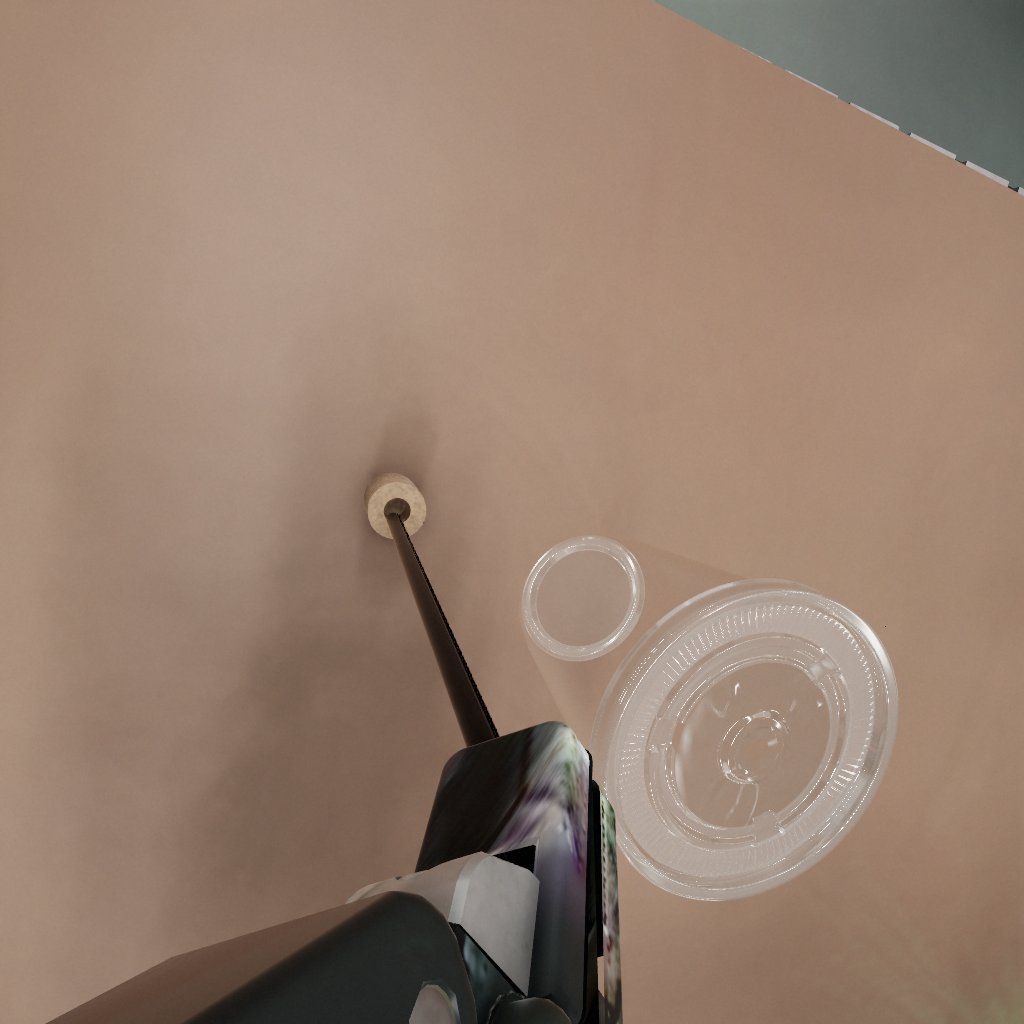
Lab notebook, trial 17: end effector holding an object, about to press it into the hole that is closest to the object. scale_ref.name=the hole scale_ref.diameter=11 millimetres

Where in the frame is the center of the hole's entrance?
[397, 511]
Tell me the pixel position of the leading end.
[393, 519]
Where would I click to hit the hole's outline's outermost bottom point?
[397, 524]
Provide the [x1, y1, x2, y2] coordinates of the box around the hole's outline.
[383, 498, 410, 523]
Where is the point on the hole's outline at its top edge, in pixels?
[396, 497]
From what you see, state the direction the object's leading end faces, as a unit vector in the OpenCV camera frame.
[-0.26, -0.21, 0.94]
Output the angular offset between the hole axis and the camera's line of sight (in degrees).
13
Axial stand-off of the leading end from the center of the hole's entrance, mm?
Can't tell exactly when looking along the axis: probably 0 to 22 mm. A look from the side would help.
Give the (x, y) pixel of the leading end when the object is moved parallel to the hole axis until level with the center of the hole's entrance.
[393, 518]
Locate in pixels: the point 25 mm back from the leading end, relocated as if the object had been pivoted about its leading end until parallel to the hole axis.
[400, 533]
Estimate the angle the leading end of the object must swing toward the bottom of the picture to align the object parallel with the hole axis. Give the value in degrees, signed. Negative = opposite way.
1
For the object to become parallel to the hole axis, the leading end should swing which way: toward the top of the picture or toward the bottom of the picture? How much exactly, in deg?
1 degree down
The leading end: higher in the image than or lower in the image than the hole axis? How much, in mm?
3.2 mm lower
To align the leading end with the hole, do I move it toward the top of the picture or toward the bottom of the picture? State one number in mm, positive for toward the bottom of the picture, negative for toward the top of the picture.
-3.2
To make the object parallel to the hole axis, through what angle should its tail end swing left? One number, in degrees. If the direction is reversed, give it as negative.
0
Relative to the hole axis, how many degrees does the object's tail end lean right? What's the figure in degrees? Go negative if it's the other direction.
0
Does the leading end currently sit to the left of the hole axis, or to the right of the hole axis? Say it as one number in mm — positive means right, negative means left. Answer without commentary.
-1.7
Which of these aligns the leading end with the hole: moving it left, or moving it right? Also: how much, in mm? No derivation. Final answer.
1.7 mm right
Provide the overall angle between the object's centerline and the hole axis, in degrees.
1
